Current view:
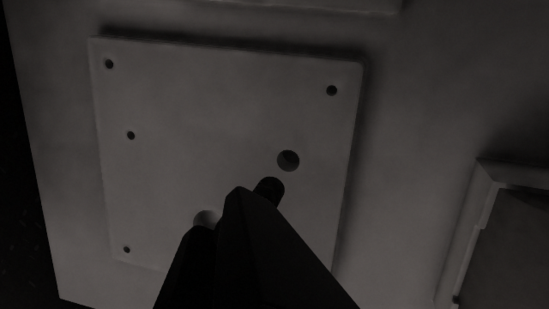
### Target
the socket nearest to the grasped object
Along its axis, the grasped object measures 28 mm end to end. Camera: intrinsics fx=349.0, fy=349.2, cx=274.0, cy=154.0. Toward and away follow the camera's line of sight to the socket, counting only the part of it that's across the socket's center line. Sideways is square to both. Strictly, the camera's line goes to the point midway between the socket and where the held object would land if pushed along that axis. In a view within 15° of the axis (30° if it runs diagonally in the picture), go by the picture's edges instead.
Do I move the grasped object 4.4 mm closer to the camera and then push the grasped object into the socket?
Not yet. That move goes the wrong way. Shift the grasped object 4.4 mm farther from the camera. Then guide it straight in.
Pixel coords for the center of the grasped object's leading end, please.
(271,188)
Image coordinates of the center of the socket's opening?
(288,160)
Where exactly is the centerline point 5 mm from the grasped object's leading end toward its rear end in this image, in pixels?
(267,195)
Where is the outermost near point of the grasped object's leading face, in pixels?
(278,177)
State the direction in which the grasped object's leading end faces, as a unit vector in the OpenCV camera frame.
[0.25, -0.33, 0.91]
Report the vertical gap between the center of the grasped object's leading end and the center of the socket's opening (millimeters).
32.9
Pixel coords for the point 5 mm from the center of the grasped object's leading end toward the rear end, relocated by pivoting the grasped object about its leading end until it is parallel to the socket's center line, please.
(267,195)
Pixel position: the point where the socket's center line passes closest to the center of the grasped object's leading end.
(264,199)
